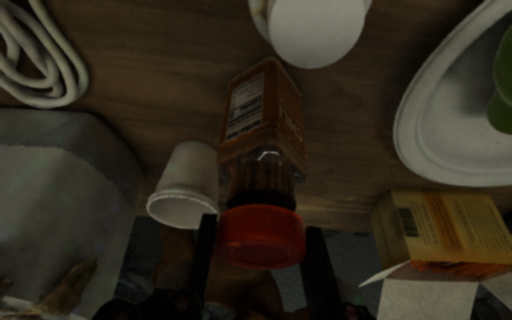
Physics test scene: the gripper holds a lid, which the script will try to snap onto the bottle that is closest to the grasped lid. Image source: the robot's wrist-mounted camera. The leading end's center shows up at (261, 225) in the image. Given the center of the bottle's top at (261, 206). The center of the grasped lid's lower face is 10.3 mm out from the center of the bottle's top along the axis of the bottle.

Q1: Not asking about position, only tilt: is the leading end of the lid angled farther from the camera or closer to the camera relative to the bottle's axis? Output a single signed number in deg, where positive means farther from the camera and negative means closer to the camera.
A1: 0
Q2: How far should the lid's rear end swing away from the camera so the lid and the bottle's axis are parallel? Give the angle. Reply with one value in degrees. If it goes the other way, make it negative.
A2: 0
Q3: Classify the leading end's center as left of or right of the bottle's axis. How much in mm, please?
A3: 0.2 mm right
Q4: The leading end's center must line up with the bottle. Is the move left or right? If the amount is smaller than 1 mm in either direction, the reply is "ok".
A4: ok
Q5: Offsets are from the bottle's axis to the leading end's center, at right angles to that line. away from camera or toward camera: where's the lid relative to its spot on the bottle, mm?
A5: away from camera, 1.7 mm
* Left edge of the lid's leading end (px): (217, 224)
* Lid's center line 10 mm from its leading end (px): (260, 244)
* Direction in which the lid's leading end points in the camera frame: [0.04, -0.77, 0.63]
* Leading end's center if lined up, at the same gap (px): (260, 224)
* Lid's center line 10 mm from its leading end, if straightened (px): (260, 245)
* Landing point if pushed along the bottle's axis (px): (261, 208)
